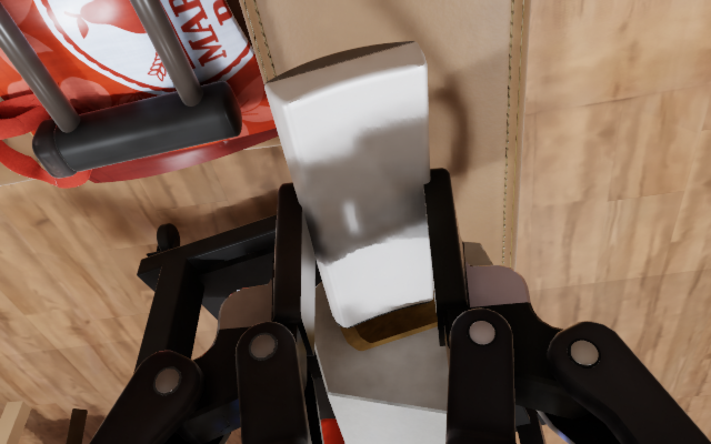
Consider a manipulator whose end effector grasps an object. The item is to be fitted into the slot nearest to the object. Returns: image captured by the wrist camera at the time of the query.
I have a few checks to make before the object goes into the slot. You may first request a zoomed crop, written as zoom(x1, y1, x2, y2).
zoom(260, 0, 700, 440)
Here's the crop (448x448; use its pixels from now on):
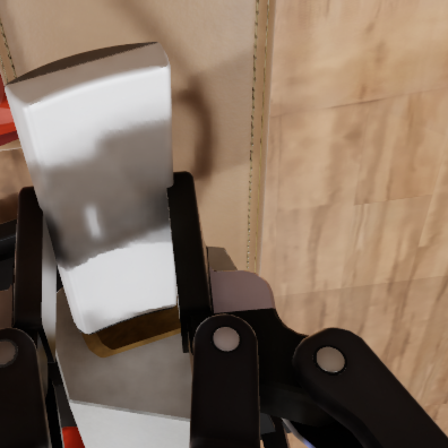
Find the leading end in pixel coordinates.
(126, 311)
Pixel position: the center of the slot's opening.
(152, 317)
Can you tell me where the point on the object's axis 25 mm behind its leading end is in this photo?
(118, 264)
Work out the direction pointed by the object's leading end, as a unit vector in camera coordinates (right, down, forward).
[0.12, 0.61, 0.79]
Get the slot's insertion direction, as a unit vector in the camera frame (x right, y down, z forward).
[0.15, 0.69, 0.71]
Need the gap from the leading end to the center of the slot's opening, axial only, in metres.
0.0058
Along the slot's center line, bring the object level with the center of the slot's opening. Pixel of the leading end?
(128, 322)
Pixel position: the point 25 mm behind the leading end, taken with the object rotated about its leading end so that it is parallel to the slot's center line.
(115, 256)
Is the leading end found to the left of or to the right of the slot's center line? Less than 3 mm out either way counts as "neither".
Left
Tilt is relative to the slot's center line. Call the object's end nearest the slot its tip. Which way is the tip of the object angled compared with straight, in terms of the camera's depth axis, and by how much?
Away from the camera, 7°
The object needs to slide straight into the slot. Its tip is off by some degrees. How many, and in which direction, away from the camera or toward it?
7 degrees, away from the camera.
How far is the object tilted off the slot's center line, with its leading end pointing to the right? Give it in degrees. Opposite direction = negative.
-1
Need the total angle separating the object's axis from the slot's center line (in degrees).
7
